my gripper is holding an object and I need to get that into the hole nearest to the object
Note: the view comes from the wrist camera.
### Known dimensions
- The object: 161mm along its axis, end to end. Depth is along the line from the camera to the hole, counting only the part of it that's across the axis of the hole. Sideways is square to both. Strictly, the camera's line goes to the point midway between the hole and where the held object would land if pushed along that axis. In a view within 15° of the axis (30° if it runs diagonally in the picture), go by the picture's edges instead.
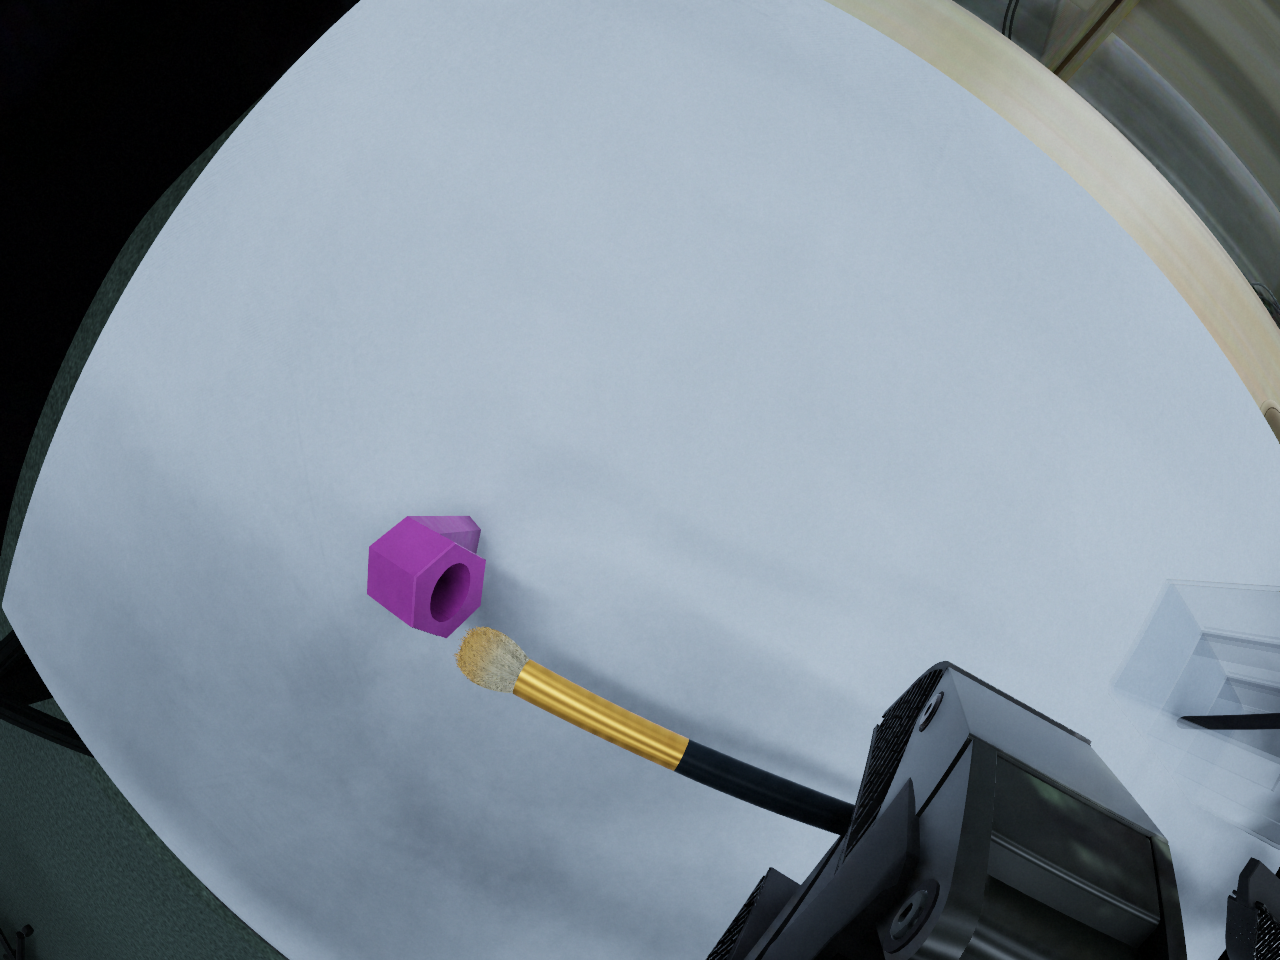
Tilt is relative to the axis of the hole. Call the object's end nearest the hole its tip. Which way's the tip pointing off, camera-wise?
Toward the camera.

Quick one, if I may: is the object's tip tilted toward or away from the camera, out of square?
Toward
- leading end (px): (460, 641)
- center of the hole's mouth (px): (450, 592)
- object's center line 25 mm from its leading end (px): (562, 697)
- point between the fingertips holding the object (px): (870, 826)
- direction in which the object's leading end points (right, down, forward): [-0.90, -0.40, 0.17]
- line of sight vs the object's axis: 71°

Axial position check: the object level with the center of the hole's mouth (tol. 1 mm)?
no
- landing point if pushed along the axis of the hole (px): (436, 625)
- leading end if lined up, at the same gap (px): (474, 607)
